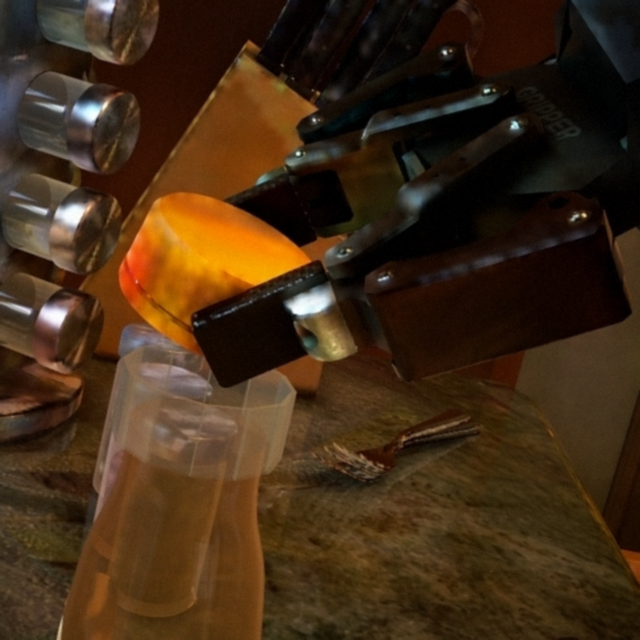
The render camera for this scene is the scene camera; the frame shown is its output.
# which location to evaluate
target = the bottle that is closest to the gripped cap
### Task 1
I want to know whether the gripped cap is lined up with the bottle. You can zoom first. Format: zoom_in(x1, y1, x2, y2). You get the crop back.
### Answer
zoom_in(0, 130, 370, 500)
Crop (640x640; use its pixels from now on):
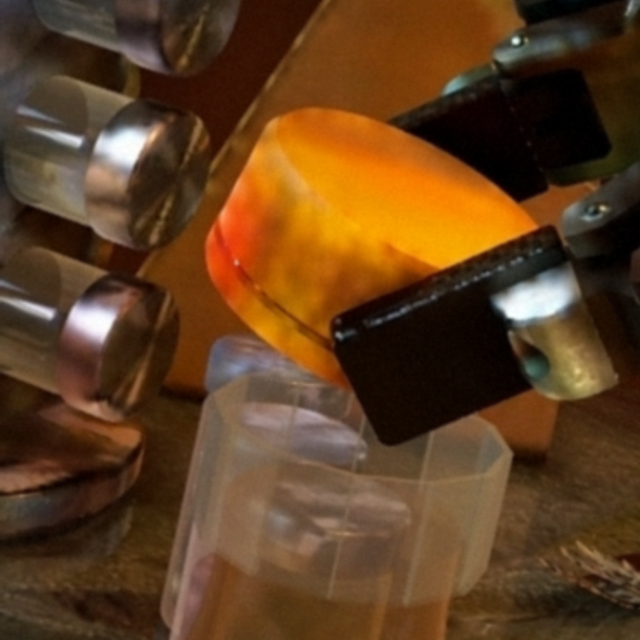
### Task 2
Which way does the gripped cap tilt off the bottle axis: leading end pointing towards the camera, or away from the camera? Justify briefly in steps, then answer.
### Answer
If it were straight, the gripped cap would be seen about 73° from end-on
It's seen about 67° from end-on
Its top leans 73 - 67 = 6° towards the camera, so its leading end points away from the camera
Final answer: Away
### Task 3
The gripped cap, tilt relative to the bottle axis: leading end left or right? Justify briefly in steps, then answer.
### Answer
Leading end at (351, 318)
20 mm back along its center line: (408, 215)
If it were straight, that would be at (376, 199)
The difference has a component of 34.4 px right
At about 6.36 px/mm, that's 34.4 / 6.36 = 5.4 mm
Its top leans asin(5.4 / 20) = 16° that way, so its leading end points left
Final answer: Left
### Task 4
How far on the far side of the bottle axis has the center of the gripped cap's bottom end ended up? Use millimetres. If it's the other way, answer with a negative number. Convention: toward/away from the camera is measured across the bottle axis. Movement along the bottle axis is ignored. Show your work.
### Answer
Leading end at (351, 318), bottle at (364, 423)
Gap along the axis ≈ 13.3 mm
Pushed straight on, it lands at (336, 395)
Its miss has a component of 22.2 px away from the camera
Scale that way ≈ 2.06 px/mm
Offset = 22.2 / 2.06 = 10.8 mm
Final answer: 10.8
